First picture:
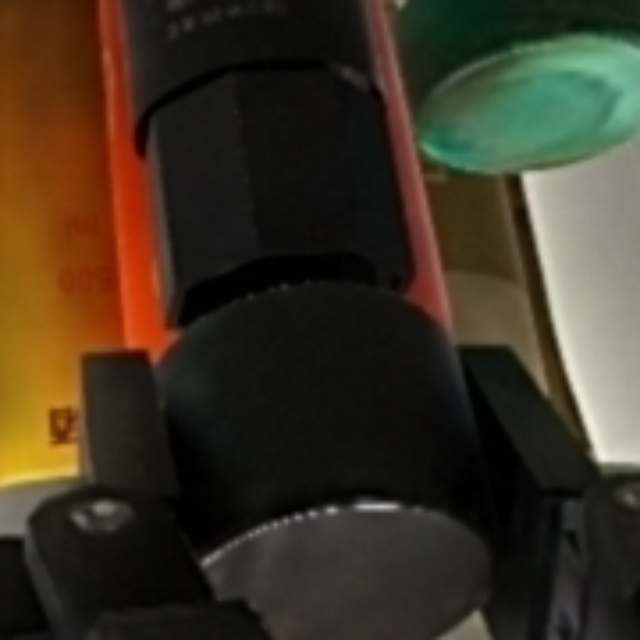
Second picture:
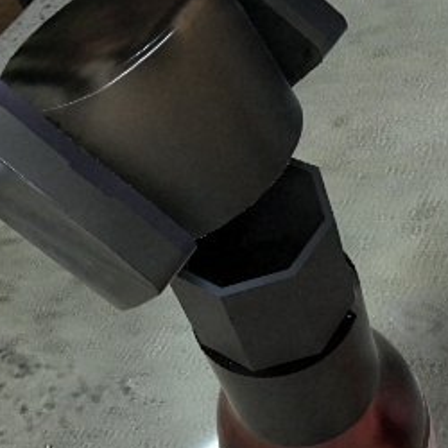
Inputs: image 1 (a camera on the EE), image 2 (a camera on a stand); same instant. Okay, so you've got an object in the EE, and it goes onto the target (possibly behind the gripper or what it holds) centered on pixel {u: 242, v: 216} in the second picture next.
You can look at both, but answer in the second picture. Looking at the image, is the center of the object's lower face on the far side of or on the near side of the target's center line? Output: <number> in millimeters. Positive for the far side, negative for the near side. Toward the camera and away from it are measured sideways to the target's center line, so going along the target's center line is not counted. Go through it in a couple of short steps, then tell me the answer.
The second picture: leading end at [199, 162], target at [242, 216]
The first picture: leading end at [300, 391], target at [288, 302]
Let g be the gap along the axis, d the offset away from the second picture's camera, and s the offset to the right in the second picture
s ≈ -2.9 mm
In the second picture it looks 9.6 mm out along the axis: 0.66 g + 0.75 d + 0.01 s = 9.6
In the first picture it looks 9.4 mm out along the axis: 0.92 g - 0.25 d + 0.3 s = 9.4
Solving: g = 11.8 mm, d = 2.4 mm
=> 2.4

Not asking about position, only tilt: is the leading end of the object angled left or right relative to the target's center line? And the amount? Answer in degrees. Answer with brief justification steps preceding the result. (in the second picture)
Leading end at [199, 162]
20 mm back along its center line: [122, 56]
If it were straight, that would be at [157, 58]
The difference has a component of 33.2 px left
At about 7.74 px/mm, that's 33.2 / 7.74 = 4.3 mm
Its tail end leans asin(4.3 / 20) = 12° that way, so its leading end points right
=> right, 12°

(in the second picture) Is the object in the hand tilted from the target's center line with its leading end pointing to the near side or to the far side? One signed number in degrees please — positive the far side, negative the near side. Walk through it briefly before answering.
If it were straight, the object would be seen about 46° from end-on
It's seen about 60° from end-on
Its tail end leans 60 - 46 = 14° to the far side, so its leading end points to the near side
=> -14
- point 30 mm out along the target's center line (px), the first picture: [324, 565]
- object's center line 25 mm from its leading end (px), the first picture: [336, 592]
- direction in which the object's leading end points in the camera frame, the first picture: [-0.06, -0.79, 0.61]
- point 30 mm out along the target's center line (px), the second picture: [187, 71]
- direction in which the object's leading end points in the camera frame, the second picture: [0.46, 0.71, 0.53]
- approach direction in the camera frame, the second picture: [0.20, 0.68, 0.71]
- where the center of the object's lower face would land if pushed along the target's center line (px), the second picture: [220, 213]
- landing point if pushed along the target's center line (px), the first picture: [285, 288]
